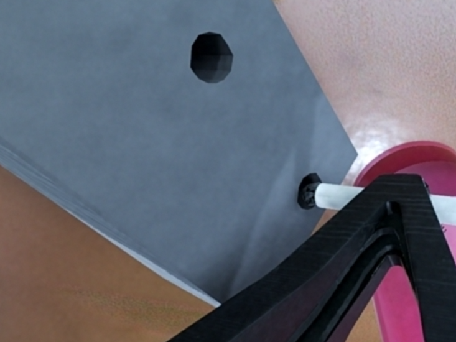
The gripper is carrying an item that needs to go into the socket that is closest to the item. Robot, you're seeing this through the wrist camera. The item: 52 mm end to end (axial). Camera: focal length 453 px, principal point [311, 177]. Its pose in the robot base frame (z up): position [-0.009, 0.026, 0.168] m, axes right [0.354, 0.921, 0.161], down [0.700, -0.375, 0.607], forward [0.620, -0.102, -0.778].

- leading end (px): [303, 192]
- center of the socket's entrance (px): [310, 192]
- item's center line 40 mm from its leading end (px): [449, 209]
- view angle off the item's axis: 61.2°
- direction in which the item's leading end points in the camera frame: [-0.88, -0.09, 0.47]
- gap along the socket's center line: 1.5 mm
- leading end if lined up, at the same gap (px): [314, 193]
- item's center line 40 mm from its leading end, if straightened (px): [436, 226]
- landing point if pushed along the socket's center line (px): [299, 191]
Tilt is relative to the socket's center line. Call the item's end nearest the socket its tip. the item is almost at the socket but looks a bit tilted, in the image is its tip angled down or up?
its tip is angled down.
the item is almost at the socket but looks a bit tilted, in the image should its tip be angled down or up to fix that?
its tip should be angled up.
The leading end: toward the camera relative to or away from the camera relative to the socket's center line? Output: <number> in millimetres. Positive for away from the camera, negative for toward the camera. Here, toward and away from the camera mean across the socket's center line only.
-5.1
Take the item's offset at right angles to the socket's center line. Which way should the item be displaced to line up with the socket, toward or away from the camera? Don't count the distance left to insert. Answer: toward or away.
away
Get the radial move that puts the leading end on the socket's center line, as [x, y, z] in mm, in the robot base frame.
[3.9, 2.4, -2.4]
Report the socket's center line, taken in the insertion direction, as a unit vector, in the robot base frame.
[0.00, -0.70, -0.71]
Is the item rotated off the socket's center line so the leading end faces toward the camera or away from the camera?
toward
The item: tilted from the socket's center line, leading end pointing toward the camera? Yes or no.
yes
